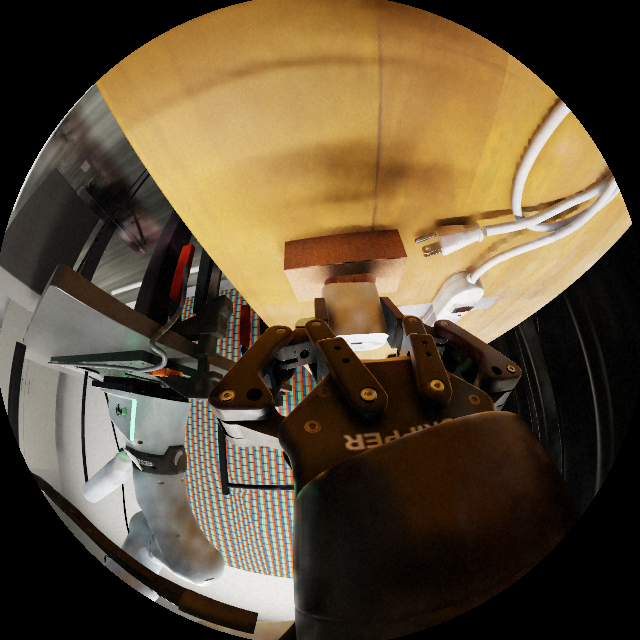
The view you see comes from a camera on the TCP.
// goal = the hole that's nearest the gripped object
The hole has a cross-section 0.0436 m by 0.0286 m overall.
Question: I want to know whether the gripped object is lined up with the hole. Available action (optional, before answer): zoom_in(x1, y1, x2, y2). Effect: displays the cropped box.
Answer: zoom_in(280, 240, 440, 400)
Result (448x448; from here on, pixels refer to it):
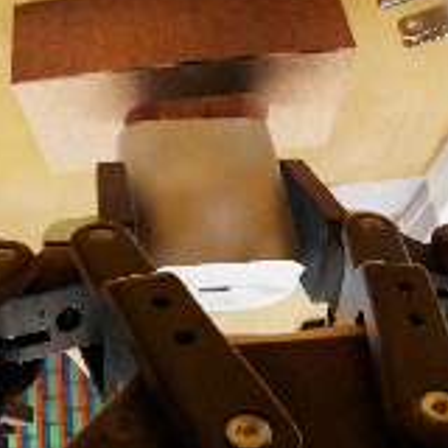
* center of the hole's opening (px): [197, 124]
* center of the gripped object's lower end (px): [184, 106]
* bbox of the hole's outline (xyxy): [124, 93, 268, 152]
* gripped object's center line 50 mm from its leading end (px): [210, 261]
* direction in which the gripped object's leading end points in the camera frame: [-0.07, -0.86, 0.51]
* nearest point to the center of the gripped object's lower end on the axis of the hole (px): [197, 124]
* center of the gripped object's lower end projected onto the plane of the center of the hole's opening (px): [184, 105]
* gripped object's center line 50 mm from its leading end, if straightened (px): [206, 271]

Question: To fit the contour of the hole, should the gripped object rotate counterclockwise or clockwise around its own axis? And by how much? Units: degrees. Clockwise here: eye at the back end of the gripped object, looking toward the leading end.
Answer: counterclockwise, 9 deg

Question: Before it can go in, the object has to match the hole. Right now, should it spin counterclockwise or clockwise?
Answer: counterclockwise

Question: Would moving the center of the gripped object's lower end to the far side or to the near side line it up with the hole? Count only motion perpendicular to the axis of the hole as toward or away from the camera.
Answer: far side

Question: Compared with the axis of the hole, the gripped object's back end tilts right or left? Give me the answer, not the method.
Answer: right

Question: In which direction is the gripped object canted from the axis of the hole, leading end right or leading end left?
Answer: left

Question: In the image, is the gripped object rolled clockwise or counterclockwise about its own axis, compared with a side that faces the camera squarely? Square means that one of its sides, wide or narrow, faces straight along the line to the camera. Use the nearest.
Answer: clockwise

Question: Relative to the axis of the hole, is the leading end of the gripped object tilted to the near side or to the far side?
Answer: far side

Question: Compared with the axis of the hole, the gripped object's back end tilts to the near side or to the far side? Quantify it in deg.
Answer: near side, 7 deg
